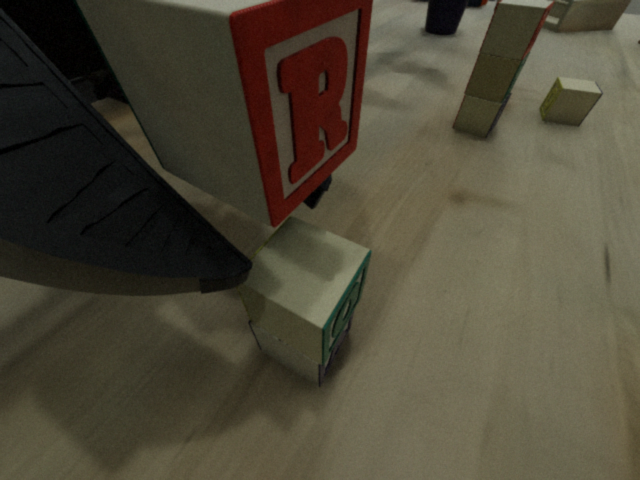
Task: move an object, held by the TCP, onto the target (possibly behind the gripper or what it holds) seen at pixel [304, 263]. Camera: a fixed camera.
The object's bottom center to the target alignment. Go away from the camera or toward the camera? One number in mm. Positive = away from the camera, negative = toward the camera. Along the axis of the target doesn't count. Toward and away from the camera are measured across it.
-6.5
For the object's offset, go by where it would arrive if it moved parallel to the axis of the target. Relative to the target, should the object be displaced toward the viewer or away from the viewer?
Toward the viewer
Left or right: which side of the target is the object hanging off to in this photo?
left
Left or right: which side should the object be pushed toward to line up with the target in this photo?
right
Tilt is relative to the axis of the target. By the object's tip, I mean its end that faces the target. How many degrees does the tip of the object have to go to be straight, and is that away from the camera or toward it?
2°, toward the camera
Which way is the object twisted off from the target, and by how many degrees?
Clockwise, 3°
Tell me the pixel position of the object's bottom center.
[263, 159]
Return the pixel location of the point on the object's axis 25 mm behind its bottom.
[236, 14]
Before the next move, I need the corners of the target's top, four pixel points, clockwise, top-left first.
[290, 214], [373, 249], [324, 331], [230, 277]
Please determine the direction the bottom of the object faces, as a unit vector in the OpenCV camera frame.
[0.00, 0.63, 0.77]
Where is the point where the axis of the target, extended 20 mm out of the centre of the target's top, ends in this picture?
[301, 212]
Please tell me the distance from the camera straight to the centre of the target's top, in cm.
8.0 cm
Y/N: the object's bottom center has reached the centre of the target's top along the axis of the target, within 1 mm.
No
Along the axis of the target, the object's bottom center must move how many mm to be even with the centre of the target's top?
31.0 mm
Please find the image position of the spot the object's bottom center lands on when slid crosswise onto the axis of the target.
[298, 174]
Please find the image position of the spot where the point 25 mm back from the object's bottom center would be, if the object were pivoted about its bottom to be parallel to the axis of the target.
[238, 13]
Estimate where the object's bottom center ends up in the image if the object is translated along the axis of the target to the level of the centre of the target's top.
[279, 248]
